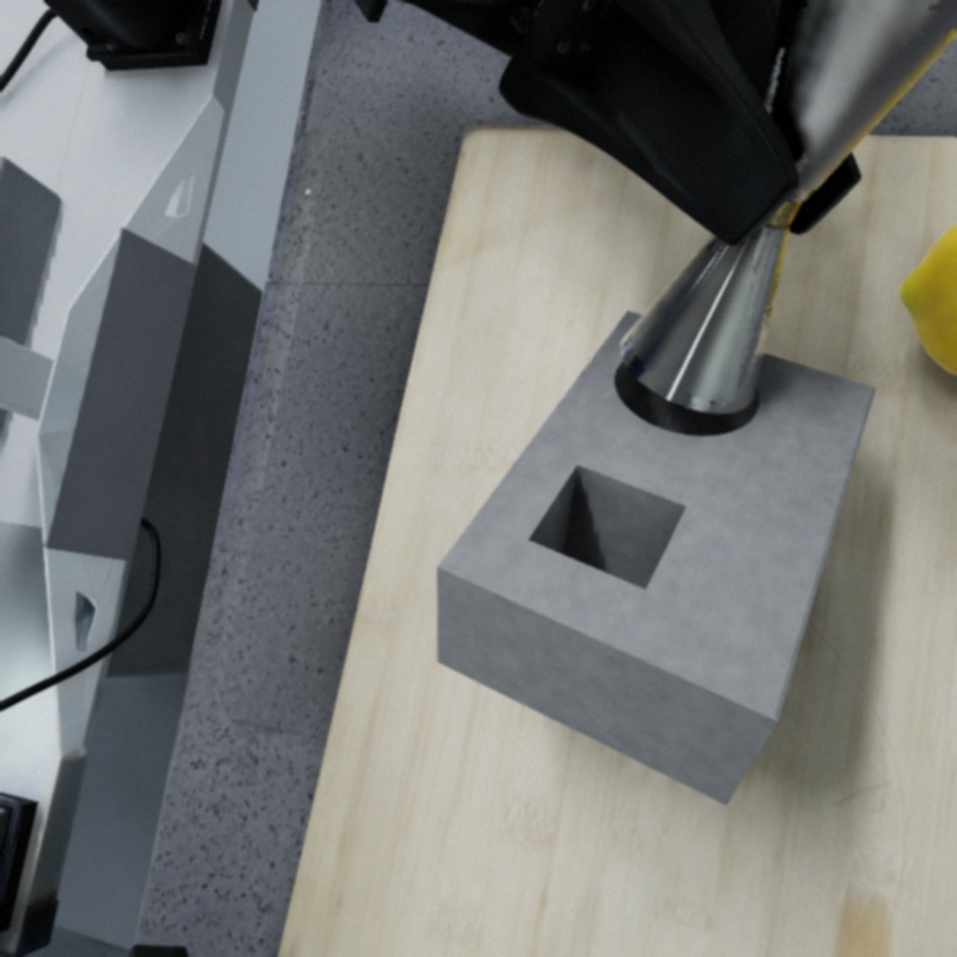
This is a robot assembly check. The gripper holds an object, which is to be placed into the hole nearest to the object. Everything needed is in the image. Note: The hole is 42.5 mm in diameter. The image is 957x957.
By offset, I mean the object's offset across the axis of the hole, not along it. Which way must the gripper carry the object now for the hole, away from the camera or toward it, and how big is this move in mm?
Toward the camera, 1.4 mm.
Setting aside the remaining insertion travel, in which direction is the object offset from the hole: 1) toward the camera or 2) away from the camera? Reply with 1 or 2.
2
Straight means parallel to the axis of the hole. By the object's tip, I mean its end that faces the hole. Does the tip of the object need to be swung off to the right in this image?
Yes.
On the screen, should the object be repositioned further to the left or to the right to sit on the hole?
It should be repositioned further to the right.
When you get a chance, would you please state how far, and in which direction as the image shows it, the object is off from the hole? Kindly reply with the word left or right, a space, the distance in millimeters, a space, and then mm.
left 1.3 mm
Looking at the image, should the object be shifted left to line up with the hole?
No
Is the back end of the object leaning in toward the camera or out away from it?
away
